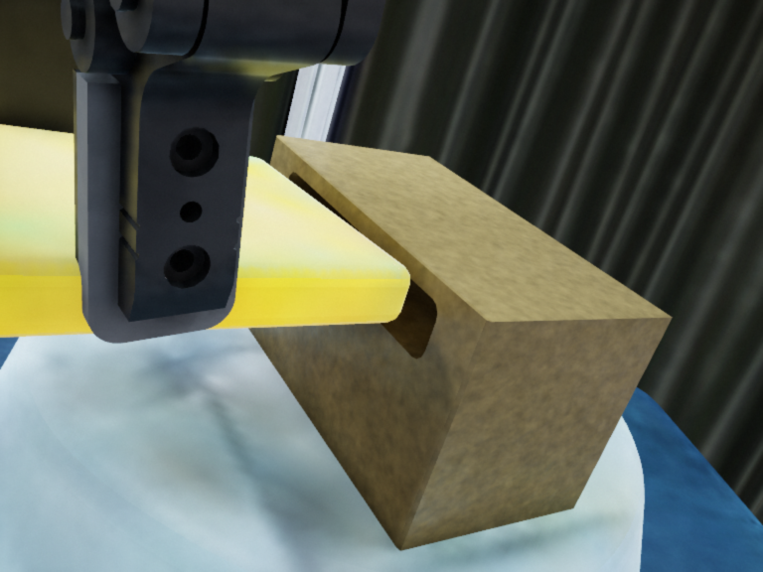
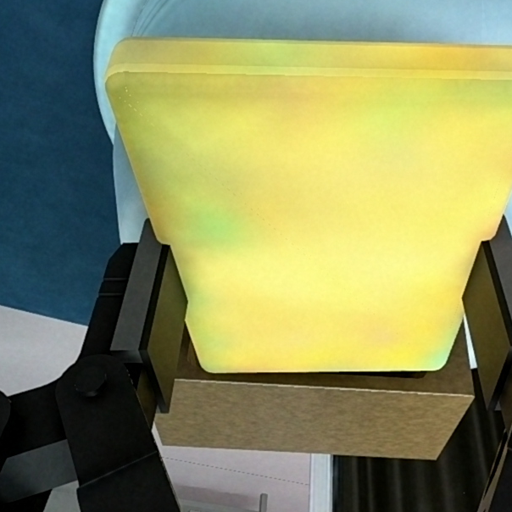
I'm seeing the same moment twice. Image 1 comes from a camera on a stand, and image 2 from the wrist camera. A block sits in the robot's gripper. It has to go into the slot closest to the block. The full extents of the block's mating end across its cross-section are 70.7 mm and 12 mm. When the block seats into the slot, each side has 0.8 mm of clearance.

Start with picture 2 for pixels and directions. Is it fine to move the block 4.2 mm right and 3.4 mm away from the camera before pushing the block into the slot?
No. That move goes the wrong way. Swing the block's rear end 3 deg right, pivoting on its leading end. Roll it 2 deg clockwise, as seen from its rear end. Shift the block 4.2 mm left and 3.4 mm away from the camera. Then push it straight in.
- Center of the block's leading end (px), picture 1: (324, 229)
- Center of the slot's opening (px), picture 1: (346, 253)
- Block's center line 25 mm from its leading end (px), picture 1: (224, 223)
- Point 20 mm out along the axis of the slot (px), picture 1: (267, 249)
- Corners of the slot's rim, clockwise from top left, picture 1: (290, 168), (441, 306), (419, 365), (279, 215)
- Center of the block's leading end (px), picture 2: (322, 356)
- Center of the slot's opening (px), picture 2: (308, 352)
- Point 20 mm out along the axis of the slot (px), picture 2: (312, 317)
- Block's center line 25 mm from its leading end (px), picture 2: (323, 313)
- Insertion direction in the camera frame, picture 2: [-0.06, 0.62, 0.79]
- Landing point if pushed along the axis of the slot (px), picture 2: (320, 364)
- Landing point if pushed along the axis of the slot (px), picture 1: (343, 230)
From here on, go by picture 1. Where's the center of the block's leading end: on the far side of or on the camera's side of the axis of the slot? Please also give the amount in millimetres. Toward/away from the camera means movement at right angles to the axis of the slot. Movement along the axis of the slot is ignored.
1.9 mm to the far side
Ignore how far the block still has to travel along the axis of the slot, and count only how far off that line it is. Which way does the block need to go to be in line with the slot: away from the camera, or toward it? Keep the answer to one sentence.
It needs to go toward the camera.
